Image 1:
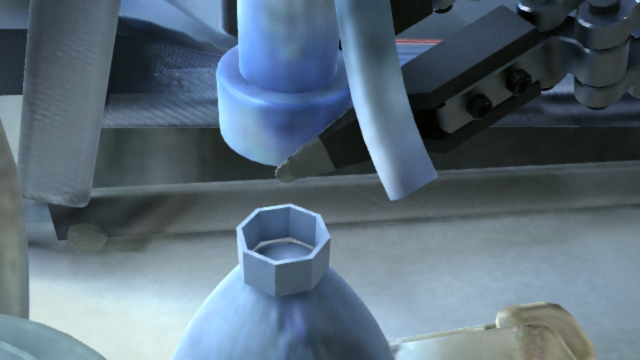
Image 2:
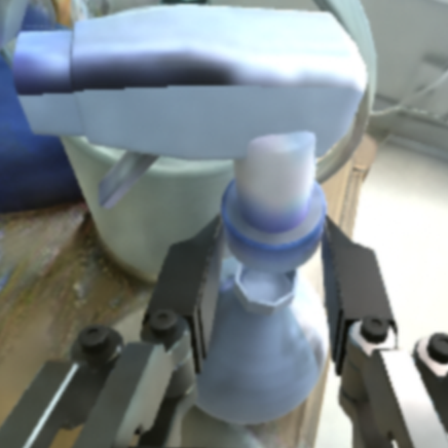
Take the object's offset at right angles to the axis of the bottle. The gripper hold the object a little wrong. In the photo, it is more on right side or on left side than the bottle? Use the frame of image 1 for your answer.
Right side

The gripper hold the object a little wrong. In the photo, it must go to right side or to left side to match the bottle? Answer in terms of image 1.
Left side

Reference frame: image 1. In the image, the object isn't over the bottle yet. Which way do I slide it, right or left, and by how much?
Left, 1 mm

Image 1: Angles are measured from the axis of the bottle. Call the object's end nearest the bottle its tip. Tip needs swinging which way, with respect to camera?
Toward the camera.

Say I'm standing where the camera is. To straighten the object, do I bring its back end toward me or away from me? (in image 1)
Away

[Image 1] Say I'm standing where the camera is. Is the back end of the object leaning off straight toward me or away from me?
Toward

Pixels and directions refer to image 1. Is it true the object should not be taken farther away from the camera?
No

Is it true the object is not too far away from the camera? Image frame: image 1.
Yes
